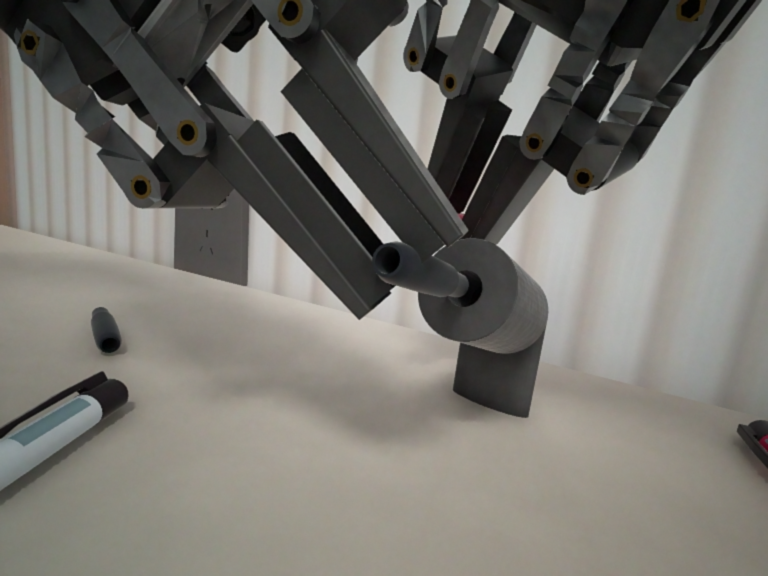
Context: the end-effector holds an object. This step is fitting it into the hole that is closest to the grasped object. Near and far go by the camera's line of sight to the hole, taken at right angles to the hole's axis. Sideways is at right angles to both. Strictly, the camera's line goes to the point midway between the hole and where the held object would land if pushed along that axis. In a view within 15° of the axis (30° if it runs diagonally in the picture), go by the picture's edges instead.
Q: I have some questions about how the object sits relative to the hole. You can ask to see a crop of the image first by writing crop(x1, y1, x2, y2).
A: crop(390, 230, 500, 340)
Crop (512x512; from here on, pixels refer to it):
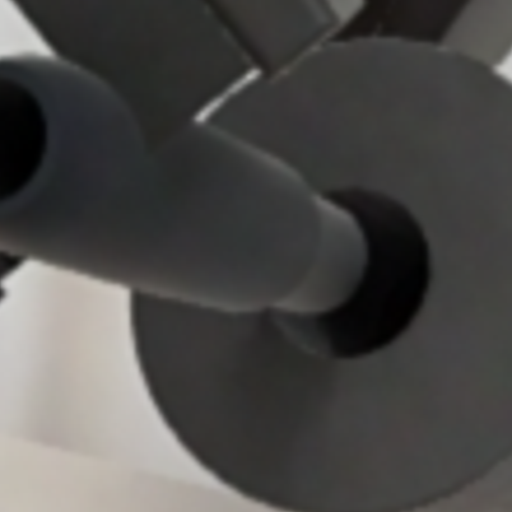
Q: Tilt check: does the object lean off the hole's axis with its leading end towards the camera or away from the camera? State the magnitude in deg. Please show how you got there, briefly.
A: If it were straight, the object would be seen about 26° from end-on
It's seen about 19° from end-on
Its back end leans 26 - 19 = 7° towards the camera, so its leading end points away from the camera
Answer: Away, 7°
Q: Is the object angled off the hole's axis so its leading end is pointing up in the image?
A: Yes
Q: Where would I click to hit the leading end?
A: (311,257)
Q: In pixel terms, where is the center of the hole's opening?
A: (345,272)
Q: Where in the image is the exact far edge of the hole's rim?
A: (276,233)
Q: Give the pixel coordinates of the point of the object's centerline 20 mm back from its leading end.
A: (210,220)
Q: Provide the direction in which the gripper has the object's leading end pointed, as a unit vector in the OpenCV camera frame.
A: [0.46, 0.11, 0.88]
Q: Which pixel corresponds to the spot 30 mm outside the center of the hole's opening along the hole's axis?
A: (164,169)
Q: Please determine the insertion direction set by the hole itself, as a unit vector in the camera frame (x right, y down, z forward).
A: [0.52, 0.21, 0.83]
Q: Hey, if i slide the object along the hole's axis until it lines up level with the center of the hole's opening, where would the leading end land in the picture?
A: (337,272)
